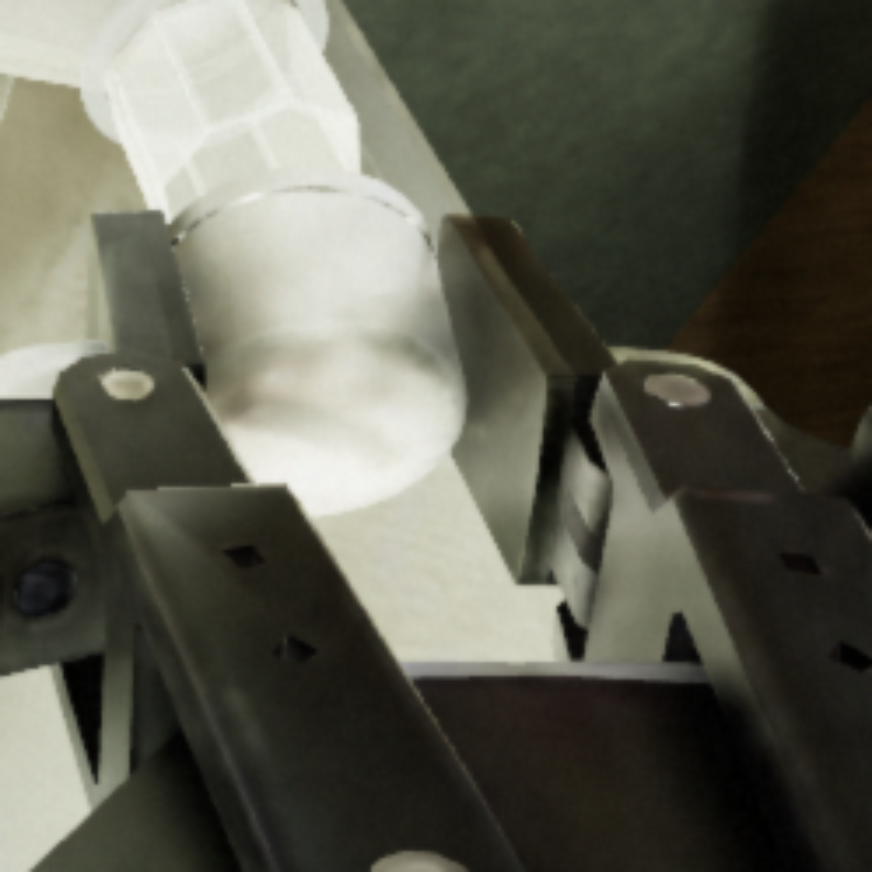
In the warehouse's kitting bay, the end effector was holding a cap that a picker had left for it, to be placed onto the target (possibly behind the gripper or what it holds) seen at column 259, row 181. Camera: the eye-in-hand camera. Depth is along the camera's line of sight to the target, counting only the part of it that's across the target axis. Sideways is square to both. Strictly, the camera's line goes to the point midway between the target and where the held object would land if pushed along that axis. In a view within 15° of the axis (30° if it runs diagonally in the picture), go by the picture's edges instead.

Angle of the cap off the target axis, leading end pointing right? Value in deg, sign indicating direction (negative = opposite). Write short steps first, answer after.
Leading end at (289,267)
20 mm back along its center line: (311,416)
If it were straight, that would be at (362,417)
The difference has a component of 44.4 px left
At about 10.03 px/mm, that's 44.4 / 10.03 = 4.4 mm
Its back end leans asin(4.4 / 20) = 13° that way, so its leading end points right
So: +13
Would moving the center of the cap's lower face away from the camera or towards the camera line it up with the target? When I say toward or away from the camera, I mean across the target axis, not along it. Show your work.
Leading end at (289,267), target at (259,181)
Gap along the axis ≈ 13.9 mm
Pushed straight on, it lands at (244,174)
Its miss has a component of 12.3 px towards the camera
Scale that way ≈ 5.21 px/mm
Offset = 12.3 / 5.21 = 2.4 mm
So: away
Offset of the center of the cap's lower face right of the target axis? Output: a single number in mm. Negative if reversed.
-1.3
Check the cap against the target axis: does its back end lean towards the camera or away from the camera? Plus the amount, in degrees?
towards, 9°
